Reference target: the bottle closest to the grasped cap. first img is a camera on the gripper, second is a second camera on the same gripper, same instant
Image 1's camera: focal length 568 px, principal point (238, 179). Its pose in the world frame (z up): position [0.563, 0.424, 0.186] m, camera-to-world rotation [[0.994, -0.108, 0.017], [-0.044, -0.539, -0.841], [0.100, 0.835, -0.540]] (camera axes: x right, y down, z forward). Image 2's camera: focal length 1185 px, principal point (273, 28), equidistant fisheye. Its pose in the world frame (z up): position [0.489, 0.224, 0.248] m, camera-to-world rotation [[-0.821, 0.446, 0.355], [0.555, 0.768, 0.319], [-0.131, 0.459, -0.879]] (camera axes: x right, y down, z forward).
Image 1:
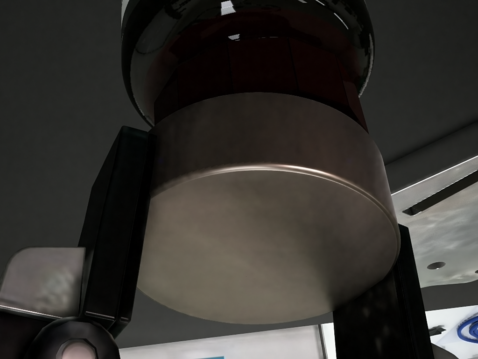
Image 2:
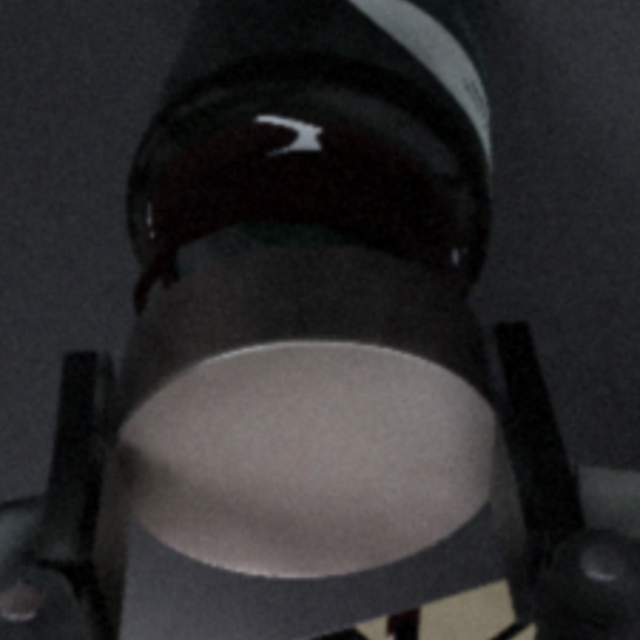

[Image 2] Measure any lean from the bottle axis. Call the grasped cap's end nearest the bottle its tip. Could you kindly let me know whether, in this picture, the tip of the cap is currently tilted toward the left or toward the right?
The tip is tilted toward the left.

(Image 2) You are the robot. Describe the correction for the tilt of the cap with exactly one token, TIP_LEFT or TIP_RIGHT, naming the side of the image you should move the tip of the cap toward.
TIP_RIGHT

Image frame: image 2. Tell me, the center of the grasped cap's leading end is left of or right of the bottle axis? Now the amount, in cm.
Right, 0.4 cm

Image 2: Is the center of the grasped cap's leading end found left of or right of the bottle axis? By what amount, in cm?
Right, 0.4 cm

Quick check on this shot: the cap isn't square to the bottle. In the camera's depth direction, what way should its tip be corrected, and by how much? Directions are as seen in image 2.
Away from the camera, 3°

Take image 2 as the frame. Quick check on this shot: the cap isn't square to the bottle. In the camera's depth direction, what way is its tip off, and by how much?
Toward the camera, 3°
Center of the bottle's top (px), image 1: (262, 161)
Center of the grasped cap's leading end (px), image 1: (255, 189)
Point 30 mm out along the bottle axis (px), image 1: (281, 285)
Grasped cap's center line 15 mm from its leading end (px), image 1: (256, 247)
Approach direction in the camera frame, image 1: [-0.10, -0.84, 0.54]
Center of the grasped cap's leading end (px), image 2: (304, 379)
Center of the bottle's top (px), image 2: (286, 334)
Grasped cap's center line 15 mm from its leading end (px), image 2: (309, 458)
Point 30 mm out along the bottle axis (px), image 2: (258, 480)
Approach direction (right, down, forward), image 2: [0.13, -0.46, 0.88]
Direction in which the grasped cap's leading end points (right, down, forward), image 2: [-0.02, -0.52, 0.85]
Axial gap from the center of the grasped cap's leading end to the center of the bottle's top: 0.9 cm
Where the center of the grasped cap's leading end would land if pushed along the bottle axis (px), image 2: (310, 340)
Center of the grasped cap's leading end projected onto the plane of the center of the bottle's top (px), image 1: (250, 156)

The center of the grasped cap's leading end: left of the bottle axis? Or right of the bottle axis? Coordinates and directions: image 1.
Left
